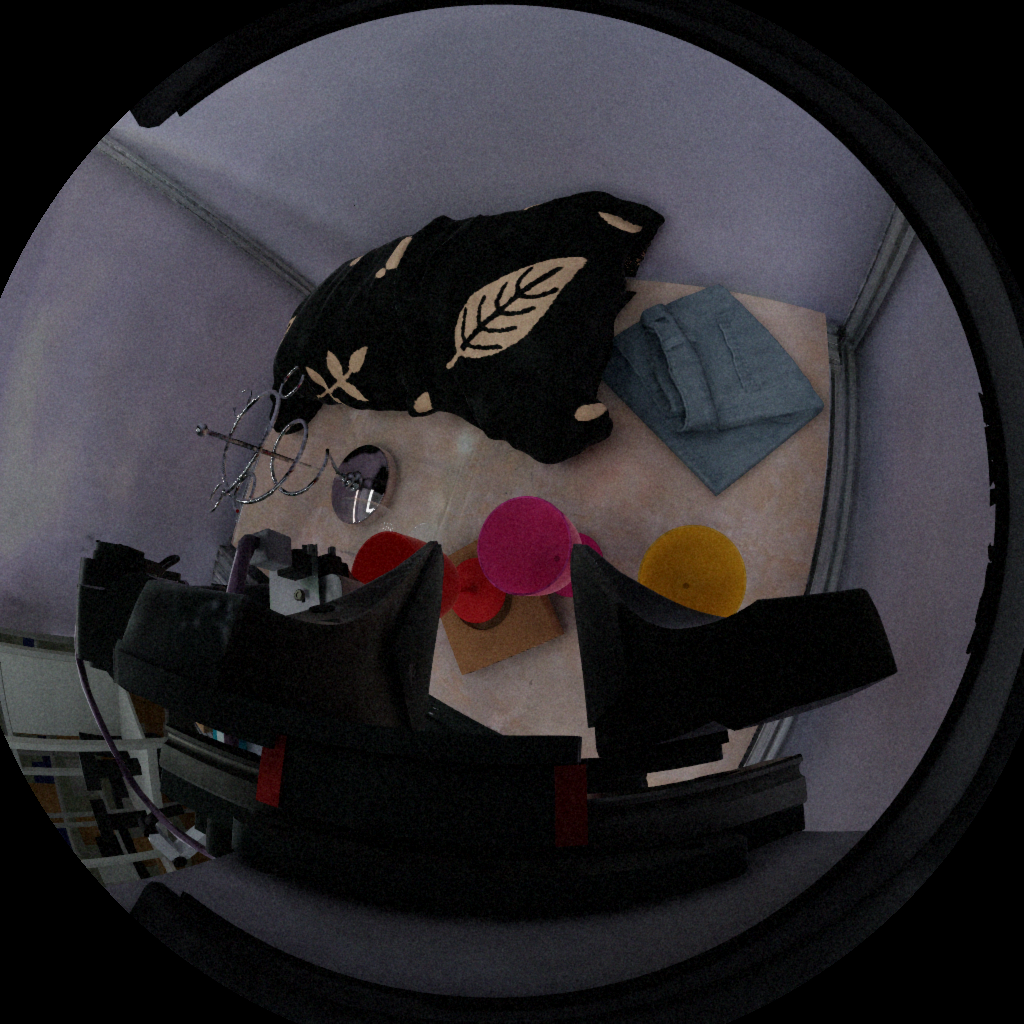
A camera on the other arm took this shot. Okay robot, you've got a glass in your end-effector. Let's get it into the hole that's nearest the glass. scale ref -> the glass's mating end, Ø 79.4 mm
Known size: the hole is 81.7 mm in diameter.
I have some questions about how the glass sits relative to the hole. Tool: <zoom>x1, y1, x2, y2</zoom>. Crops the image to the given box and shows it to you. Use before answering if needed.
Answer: <zoom>430, 510, 590, 670</zoom>
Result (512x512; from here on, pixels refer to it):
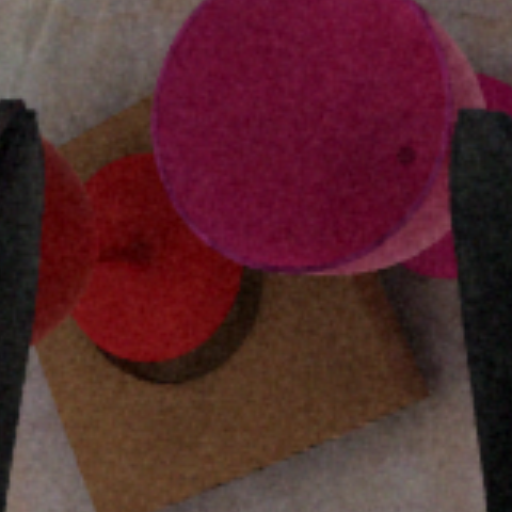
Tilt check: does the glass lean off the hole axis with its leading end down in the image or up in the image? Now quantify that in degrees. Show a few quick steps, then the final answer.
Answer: Leading end at (147, 256)
50 mm back along its center line: (78, 249)
If it were straight, that would be at (78, 250)
The difference has a component of 1.3 px up in the image
At about 2.92 px/mm, that's 1.3 / 2.92 = 0.4 mm
Its back end leans asin(0.4 / 50) = 0° that way
=> 0°
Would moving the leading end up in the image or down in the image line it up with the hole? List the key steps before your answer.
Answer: Leading end at (147, 256), hole at (164, 278)
Gap along the axis ≈ 12.0 mm
Pushed straight in, it lands at (162, 258)
Its miss has a component of 20.1 px up in the image
Scale that way ≈ 2.59 px/mm
Offset = 20.1 / 2.59 = 7.8 mm
=> down
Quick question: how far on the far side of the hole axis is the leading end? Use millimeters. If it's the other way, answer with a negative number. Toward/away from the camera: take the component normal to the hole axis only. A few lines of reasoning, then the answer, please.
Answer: Leading end at (147, 256), hole at (164, 278)
Gap along the axis ≈ 12.0 mm
Pushed straight in, it lands at (162, 258)
Its miss has a component of 3.3 px away from the camera
Scale that way ≈ 2.31 px/mm
Offset = 3.3 / 2.31 = 1.4 mm
=> 1.4
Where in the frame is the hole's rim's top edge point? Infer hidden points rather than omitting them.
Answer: (171, 173)
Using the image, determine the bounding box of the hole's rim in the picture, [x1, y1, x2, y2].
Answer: [73, 173, 262, 383]
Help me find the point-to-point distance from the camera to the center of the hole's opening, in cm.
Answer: 47.3 cm
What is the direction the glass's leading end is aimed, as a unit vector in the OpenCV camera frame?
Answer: [0.39, 0.23, 0.89]
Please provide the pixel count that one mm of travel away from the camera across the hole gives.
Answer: 2.3
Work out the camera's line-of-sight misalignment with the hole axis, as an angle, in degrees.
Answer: 27°
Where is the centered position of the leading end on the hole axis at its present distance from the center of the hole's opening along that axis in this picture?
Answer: (149, 277)
